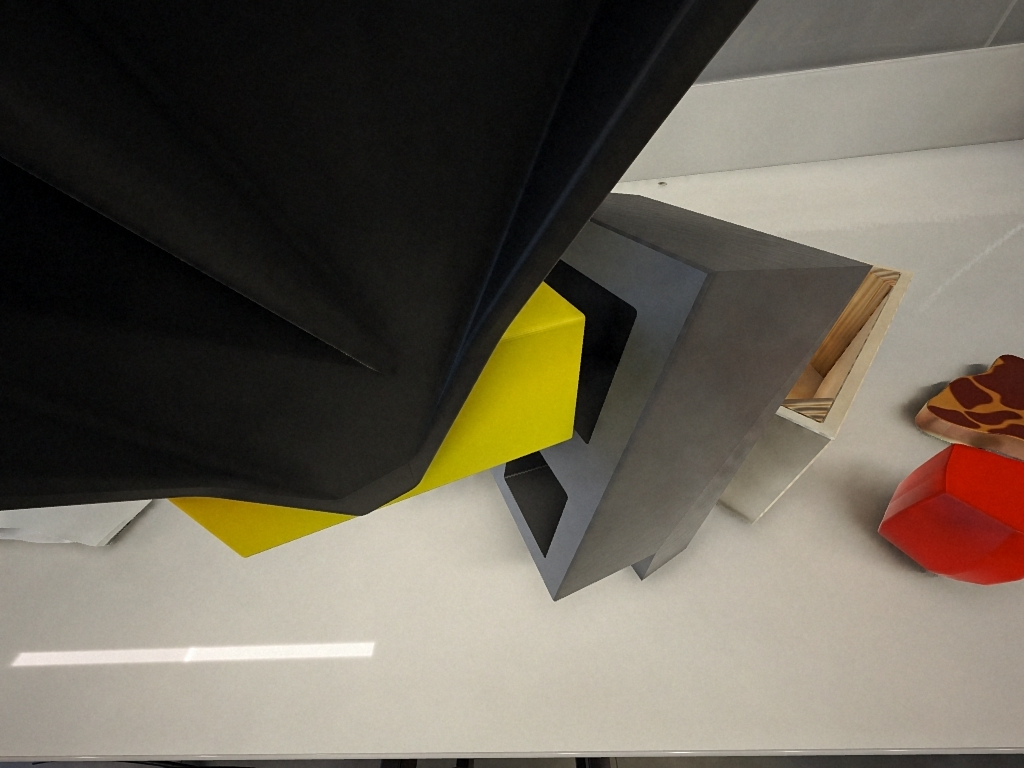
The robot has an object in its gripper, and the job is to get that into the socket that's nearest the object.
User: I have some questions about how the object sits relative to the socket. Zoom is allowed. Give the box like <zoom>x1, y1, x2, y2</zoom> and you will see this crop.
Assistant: <zoom>440, 200, 760, 520</zoom>
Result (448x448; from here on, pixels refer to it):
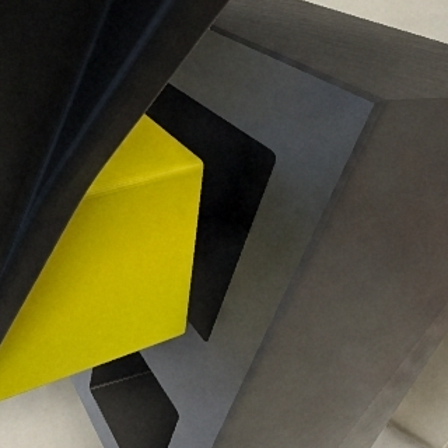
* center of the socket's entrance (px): [175, 203]
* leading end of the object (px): [144, 204]
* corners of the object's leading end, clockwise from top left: [102, 75], [207, 160], [187, 335], [108, 229]
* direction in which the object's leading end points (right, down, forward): [0.92, -0.28, 0.27]
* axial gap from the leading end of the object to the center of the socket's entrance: 4.6 mm
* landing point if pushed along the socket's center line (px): [169, 200]
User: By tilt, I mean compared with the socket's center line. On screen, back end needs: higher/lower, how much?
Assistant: Higher, 8°
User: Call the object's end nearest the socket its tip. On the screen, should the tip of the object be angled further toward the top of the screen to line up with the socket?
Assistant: No
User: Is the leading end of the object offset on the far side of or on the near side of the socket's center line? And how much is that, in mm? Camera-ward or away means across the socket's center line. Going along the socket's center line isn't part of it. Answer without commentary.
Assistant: far side, 1.5 mm
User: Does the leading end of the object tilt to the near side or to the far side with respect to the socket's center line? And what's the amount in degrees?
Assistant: near side, 7°
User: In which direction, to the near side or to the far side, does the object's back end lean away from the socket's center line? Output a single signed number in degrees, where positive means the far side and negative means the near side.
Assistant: 7
